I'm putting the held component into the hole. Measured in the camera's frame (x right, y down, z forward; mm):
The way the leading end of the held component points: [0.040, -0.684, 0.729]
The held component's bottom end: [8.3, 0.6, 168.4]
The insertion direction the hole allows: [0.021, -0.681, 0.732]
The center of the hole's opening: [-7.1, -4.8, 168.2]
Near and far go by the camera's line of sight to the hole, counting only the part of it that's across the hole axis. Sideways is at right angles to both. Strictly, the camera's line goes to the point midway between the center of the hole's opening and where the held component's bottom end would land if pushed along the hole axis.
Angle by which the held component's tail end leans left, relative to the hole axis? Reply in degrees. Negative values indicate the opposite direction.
1

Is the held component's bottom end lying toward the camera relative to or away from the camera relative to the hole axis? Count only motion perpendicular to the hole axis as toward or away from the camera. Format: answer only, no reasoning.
away

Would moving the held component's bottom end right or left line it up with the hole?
left
